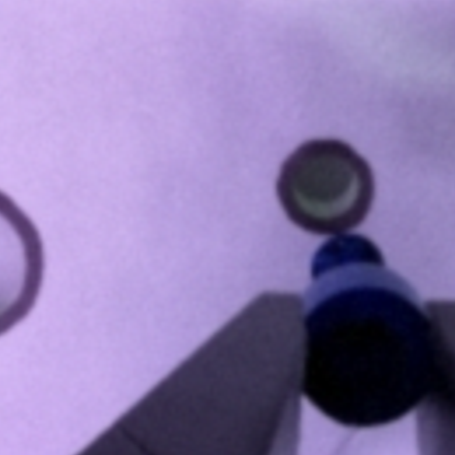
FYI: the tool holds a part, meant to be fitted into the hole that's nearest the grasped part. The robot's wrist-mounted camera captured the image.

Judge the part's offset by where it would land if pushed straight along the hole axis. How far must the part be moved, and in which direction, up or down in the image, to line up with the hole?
4.5 mm up

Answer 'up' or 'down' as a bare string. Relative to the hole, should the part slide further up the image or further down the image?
up

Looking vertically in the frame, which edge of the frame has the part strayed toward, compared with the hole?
The bottom edge

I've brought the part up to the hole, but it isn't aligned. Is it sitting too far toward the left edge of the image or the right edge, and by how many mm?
The right edge, 1.6 mm

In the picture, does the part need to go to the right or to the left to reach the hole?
It needs to go to the left.
